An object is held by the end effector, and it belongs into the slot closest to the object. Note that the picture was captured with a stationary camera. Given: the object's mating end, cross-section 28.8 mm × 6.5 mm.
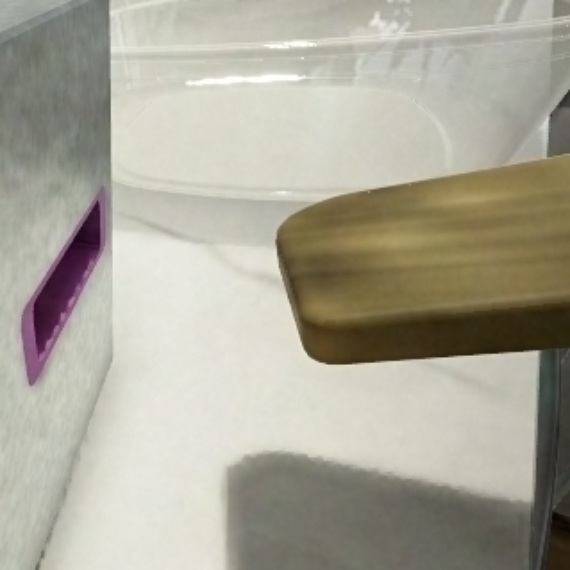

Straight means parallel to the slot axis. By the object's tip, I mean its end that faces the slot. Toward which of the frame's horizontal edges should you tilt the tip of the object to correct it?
Toward the top edge
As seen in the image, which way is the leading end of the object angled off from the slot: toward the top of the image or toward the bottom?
bottom
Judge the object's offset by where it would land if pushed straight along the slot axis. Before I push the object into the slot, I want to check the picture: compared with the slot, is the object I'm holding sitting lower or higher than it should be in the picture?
higher
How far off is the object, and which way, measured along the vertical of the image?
2.4 mm toward the top
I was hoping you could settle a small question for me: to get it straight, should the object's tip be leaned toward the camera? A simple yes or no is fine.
Yes
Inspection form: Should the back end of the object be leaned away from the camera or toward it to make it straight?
The back end should be leaned 6° away from the camera.
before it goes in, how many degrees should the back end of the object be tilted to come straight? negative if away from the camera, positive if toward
-6°
